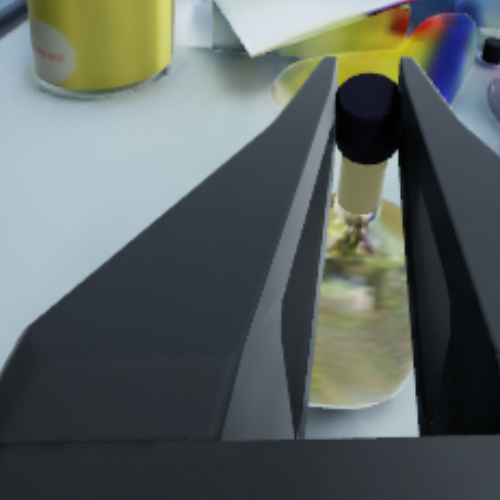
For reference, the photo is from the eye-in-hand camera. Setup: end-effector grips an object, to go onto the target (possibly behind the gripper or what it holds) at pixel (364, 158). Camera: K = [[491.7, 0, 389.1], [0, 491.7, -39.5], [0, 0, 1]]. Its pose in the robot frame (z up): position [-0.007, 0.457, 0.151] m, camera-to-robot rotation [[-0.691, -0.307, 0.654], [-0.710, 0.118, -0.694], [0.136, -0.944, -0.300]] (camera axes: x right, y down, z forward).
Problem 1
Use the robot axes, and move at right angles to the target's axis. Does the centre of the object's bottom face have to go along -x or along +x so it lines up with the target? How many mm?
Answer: +x, 3.5 mm

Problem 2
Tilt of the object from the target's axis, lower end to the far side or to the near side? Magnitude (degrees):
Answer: Far side, 13°

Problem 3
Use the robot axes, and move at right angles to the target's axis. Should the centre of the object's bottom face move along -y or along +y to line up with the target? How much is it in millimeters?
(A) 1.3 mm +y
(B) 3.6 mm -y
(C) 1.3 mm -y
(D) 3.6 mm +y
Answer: B

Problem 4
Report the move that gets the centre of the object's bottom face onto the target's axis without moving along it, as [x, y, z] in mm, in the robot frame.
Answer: [3.5, -3.6, 0.0]

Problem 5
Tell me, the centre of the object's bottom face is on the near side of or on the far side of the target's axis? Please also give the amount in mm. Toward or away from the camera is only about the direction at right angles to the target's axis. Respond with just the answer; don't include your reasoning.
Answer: Near side, 5.0 mm

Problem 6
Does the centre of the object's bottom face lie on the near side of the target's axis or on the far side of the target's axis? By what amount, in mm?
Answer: Near side, 5.0 mm

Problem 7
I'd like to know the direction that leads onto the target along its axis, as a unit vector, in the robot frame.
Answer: [0.00, 0.00, -1.00]
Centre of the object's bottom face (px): [368, 138]
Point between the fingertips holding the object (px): [368, 76]
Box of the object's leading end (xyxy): [335, 112, 401, 166]
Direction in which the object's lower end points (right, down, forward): [-0.04, 0.86, 0.51]
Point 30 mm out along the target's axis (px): [380, 48]
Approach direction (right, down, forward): [-0.14, 0.94, 0.30]
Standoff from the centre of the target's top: 9.7 mm
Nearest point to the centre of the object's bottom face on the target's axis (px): [369, 124]
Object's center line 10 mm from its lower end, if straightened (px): [373, 100]
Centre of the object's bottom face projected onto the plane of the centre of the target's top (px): [363, 172]
